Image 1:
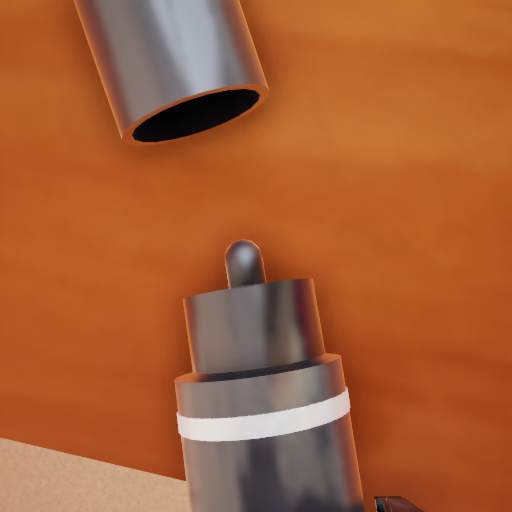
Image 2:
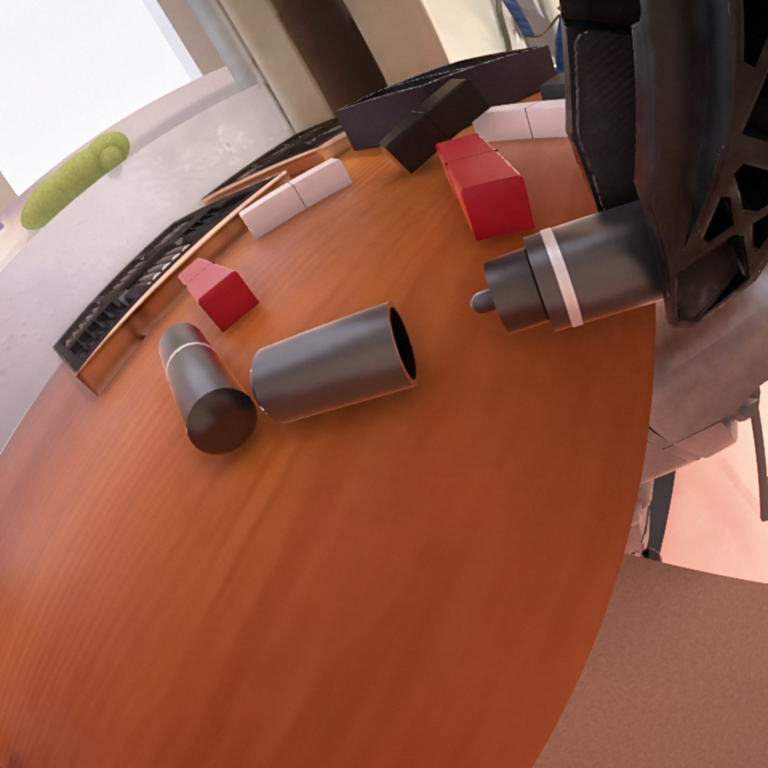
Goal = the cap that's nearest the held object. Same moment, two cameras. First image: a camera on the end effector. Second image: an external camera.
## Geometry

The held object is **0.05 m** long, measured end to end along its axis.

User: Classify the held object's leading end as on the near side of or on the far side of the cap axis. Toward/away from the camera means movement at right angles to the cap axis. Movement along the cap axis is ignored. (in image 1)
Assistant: near side

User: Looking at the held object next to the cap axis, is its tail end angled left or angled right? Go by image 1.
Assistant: left

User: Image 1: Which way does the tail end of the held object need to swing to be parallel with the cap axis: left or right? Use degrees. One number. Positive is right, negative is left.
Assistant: 11

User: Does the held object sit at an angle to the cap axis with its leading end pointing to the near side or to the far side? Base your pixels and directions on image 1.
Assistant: far side

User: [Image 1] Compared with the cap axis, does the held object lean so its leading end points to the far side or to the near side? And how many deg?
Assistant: 9° to the far side
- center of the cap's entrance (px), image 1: (196, 117)
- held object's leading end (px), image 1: (240, 239)
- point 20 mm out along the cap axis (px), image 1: (244, 255)
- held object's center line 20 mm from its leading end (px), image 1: (262, 395)
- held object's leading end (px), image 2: (471, 307)
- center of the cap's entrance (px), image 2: (403, 343)
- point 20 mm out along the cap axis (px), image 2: (485, 318)
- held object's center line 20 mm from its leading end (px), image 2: (556, 279)
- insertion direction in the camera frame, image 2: [-0.92, 0.27, 0.27]
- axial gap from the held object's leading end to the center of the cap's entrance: 1.78 cm
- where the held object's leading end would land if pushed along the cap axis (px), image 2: (397, 330)
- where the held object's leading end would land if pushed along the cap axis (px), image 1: (196, 109)
